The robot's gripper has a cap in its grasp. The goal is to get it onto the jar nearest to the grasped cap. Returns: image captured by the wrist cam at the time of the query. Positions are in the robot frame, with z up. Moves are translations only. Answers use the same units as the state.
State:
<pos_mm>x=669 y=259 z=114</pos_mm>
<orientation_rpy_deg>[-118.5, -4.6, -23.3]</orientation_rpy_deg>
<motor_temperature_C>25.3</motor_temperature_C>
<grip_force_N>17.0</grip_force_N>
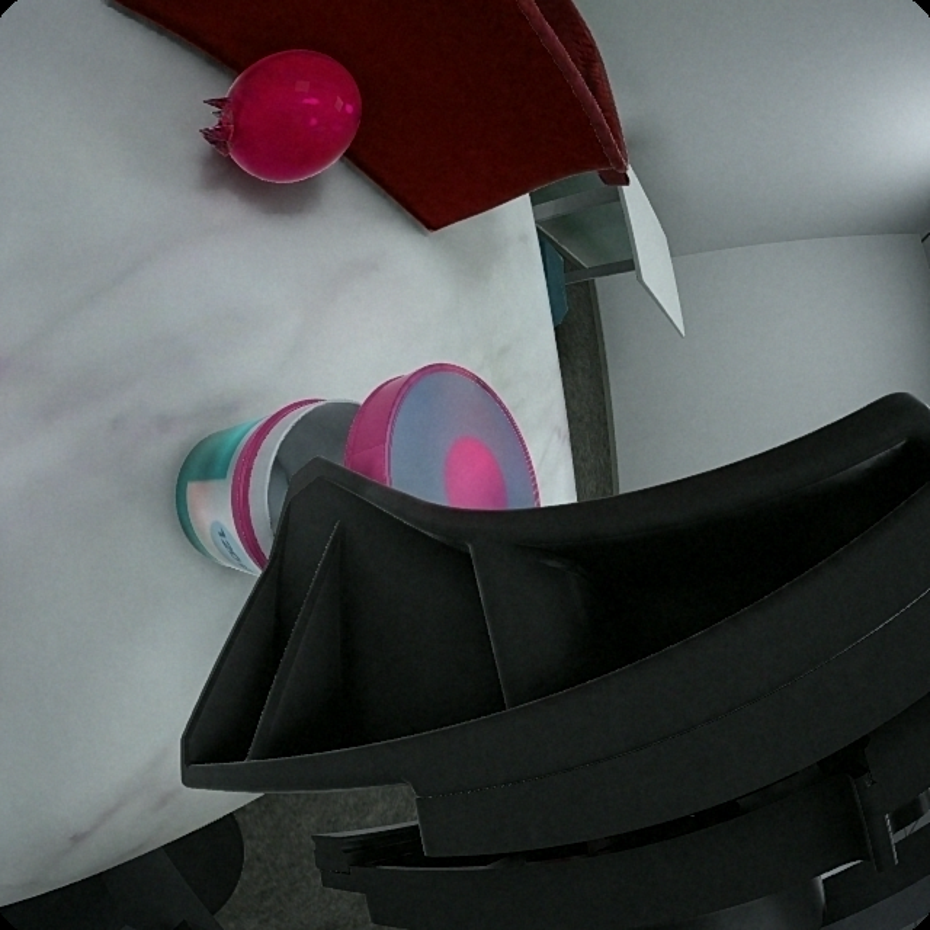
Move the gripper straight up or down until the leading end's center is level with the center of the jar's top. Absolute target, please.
x=669 y=259 z=75
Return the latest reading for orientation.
[-118.5, -4.6, -23.3]
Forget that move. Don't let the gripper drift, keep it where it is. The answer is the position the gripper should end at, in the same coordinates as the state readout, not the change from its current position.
x=669 y=259 z=114
